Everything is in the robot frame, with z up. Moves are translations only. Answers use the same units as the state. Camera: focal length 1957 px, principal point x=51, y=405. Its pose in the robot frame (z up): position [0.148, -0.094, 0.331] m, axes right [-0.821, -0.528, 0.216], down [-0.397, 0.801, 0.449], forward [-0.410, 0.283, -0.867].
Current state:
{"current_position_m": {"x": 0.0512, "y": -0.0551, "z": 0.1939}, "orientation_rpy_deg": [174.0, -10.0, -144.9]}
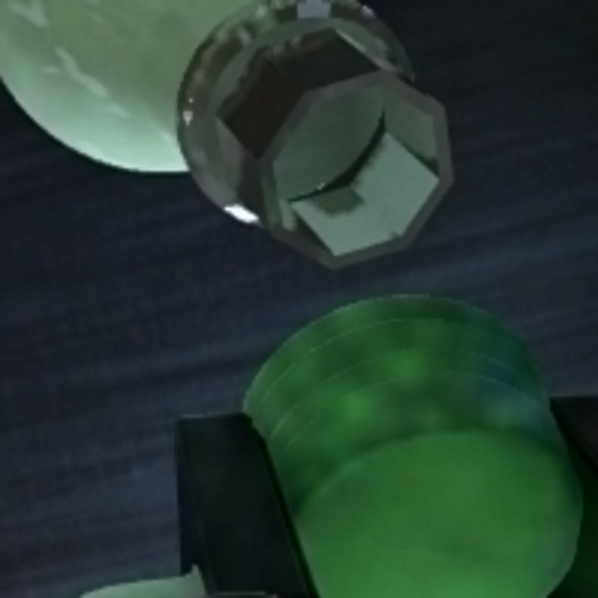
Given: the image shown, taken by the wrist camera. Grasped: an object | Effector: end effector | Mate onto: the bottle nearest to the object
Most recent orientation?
[174.0, -10.0, -144.9]

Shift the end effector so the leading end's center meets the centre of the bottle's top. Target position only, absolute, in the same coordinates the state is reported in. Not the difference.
{"x": 0.0503, "y": -0.0677, "z": 0.1646}
